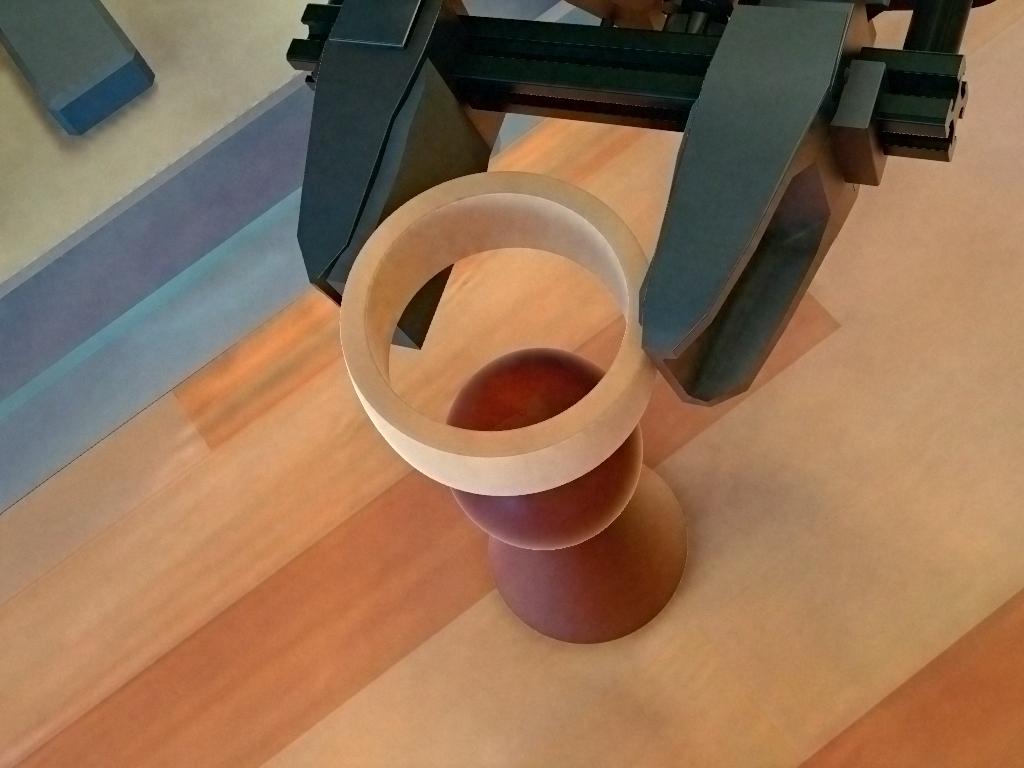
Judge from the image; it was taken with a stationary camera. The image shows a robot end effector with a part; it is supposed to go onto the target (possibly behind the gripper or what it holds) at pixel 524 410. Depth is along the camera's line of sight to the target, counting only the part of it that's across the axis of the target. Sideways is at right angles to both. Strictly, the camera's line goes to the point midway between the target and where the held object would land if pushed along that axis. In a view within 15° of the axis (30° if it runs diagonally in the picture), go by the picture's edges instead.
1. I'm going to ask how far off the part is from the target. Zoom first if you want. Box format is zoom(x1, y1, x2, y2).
zoom(240, 140, 690, 590)
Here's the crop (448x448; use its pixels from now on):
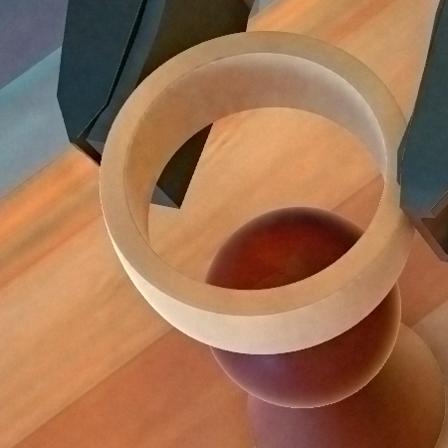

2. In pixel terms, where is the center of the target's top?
x=283, y=269

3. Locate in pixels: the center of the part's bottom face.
x=268, y=215

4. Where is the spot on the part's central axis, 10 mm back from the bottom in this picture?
x=259, y=184

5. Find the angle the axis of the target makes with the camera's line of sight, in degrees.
23°

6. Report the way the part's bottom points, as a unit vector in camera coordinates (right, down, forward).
[0.11, 0.39, 0.92]

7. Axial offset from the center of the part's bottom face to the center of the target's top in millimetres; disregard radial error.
10.2 mm

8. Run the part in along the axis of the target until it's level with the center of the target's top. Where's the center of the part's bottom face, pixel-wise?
x=280, y=242

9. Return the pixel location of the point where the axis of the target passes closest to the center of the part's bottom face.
x=271, y=243

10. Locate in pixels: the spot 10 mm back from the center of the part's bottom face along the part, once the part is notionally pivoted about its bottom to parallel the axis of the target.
x=254, y=185

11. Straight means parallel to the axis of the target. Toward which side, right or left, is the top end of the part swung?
right

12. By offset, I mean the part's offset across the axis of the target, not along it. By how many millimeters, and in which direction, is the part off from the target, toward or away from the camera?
4.1 mm away from the camera

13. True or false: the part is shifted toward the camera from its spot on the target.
False
